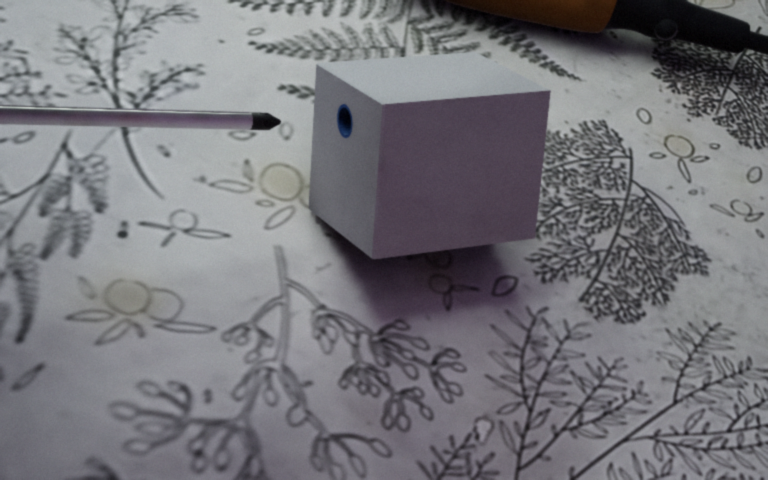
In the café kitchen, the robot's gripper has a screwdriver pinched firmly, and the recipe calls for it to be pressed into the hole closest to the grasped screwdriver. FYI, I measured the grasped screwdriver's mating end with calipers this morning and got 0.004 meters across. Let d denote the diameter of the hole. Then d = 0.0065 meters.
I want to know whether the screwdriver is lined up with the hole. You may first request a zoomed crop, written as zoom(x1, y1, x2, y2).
zoom(190, 0, 430, 240)
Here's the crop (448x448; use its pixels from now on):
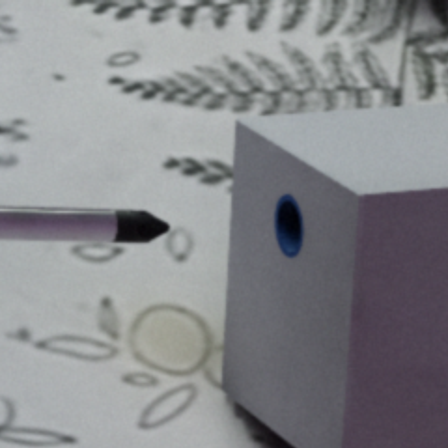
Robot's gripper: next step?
Tilt the screwdriver's rear end 6° toward the bottom of the picture and 5° to the far side, pivoting on its leading end. Shift the screwdriver 0.0011 m toward the bottom of the picture and 0.0048 m to the far side. Then guide it straight in.
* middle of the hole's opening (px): [288, 226]
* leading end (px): [167, 227]
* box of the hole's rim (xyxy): [277, 200, 300, 251]
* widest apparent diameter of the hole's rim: 52 px
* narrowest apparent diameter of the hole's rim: 23 px
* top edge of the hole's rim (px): [286, 199]
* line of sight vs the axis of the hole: 64°
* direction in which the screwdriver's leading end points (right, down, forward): [0.85, -0.01, 0.53]
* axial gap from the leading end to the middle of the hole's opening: 0.0185 m
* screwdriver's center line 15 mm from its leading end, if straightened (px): [51, 237]
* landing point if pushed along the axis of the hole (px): [305, 215]
